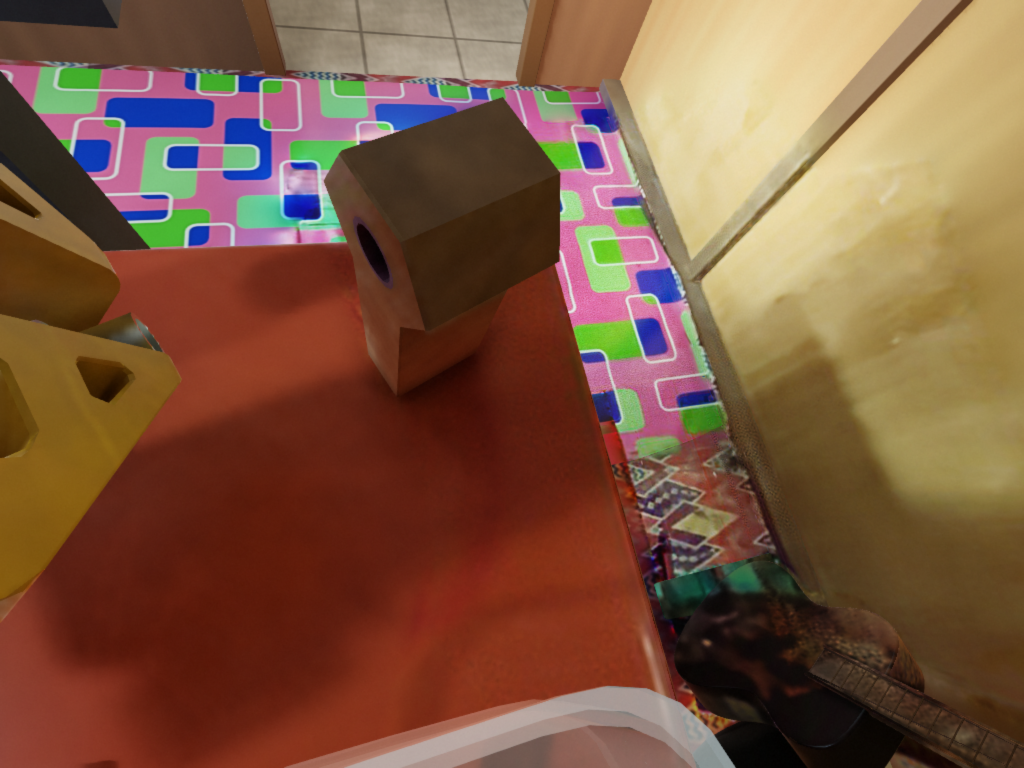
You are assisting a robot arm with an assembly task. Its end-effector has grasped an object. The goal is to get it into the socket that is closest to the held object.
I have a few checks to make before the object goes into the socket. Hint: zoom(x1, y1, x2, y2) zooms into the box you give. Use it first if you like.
zoom(80, 70, 520, 510)
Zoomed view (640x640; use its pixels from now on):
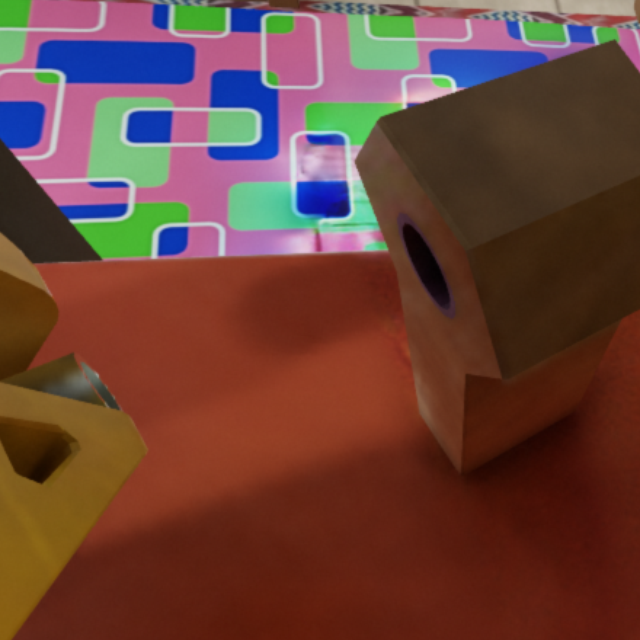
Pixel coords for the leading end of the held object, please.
(102, 390)
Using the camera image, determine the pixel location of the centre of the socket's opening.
(426, 267)
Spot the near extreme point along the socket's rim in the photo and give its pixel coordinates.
(437, 263)
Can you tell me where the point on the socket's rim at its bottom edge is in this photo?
(447, 310)
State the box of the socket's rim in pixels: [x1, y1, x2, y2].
[402, 222, 450, 310]
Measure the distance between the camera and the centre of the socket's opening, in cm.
7.9 cm
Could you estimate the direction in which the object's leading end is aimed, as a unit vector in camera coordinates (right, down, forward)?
[0.77, -0.49, 0.40]
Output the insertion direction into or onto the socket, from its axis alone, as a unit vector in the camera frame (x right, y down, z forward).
[0.79, -0.50, 0.37]
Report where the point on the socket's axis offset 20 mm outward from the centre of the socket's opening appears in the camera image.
(247, 345)
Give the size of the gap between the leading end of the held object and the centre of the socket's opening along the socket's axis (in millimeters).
33.0 mm
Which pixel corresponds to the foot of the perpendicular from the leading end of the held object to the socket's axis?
(106, 406)
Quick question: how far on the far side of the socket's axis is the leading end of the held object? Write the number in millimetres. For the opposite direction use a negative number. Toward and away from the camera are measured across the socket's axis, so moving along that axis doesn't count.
3.0
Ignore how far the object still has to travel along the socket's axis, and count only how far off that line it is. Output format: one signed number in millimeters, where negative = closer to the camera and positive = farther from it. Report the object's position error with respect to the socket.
3.0
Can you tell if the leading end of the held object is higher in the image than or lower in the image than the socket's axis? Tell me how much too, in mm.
Higher, 1.4 mm
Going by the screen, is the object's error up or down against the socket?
The error is up on the screen.
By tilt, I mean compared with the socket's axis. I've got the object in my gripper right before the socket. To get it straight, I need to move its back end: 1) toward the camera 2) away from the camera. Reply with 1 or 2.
2
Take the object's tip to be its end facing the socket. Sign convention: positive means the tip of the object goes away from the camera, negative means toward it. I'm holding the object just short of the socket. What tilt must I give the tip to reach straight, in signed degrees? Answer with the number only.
-2
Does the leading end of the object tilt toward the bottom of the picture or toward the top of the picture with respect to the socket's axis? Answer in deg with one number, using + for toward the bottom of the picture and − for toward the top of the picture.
1
